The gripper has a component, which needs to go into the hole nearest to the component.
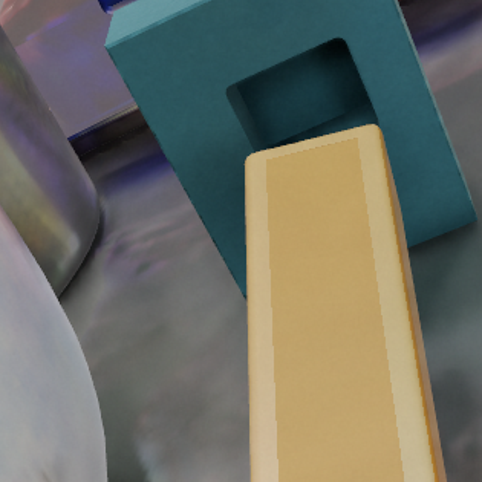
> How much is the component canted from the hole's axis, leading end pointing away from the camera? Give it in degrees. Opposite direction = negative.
-9
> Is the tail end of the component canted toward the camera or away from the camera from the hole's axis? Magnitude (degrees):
away, 9°
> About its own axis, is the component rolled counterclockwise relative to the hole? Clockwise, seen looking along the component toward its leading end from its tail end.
no
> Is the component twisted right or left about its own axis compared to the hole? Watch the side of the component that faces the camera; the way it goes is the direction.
right
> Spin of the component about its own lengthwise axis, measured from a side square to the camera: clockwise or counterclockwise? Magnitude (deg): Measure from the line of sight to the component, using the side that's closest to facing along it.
counterclockwise, 9°
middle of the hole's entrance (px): [303, 108]
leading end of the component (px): [323, 180]
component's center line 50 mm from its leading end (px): [341, 366]
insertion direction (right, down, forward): [-0.03, -0.64, 0.77]
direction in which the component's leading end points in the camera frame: [-0.04, -0.75, 0.66]
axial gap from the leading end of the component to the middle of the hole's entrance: 34 mm
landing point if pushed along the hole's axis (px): [315, 107]
